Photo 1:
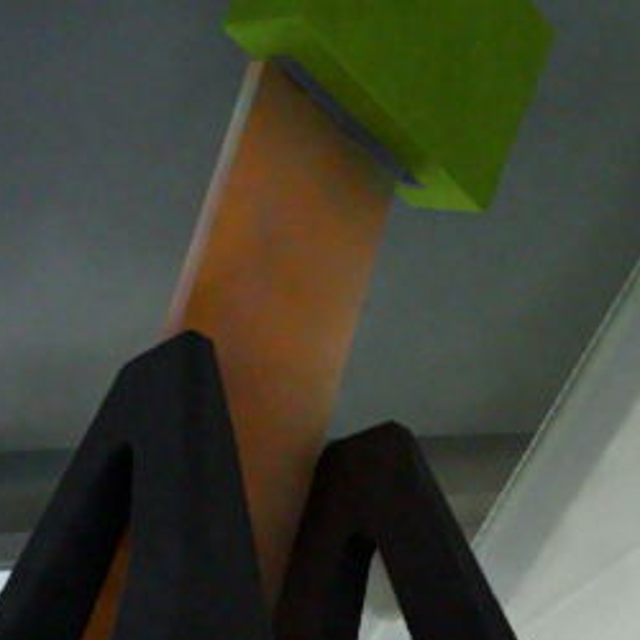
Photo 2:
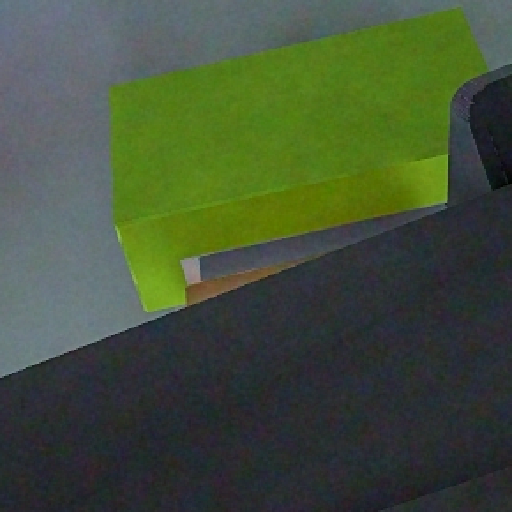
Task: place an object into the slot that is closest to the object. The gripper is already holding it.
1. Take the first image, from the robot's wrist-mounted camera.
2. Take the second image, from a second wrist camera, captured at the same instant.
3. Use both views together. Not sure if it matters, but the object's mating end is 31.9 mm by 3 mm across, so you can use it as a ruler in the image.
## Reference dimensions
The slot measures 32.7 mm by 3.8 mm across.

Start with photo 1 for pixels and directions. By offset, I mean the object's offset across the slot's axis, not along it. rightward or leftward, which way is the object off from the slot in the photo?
leftward
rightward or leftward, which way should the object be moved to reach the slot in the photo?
rightward
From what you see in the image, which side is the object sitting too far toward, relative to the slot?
The left
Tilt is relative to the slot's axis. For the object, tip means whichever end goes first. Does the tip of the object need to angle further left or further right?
Further right
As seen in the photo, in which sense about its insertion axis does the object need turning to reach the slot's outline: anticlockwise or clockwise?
clockwise
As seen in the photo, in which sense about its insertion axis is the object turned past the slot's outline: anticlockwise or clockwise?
anticlockwise
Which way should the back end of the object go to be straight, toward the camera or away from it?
Away from the camera, by 6°.
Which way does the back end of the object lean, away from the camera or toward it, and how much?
Toward the camera, 6 degrees.
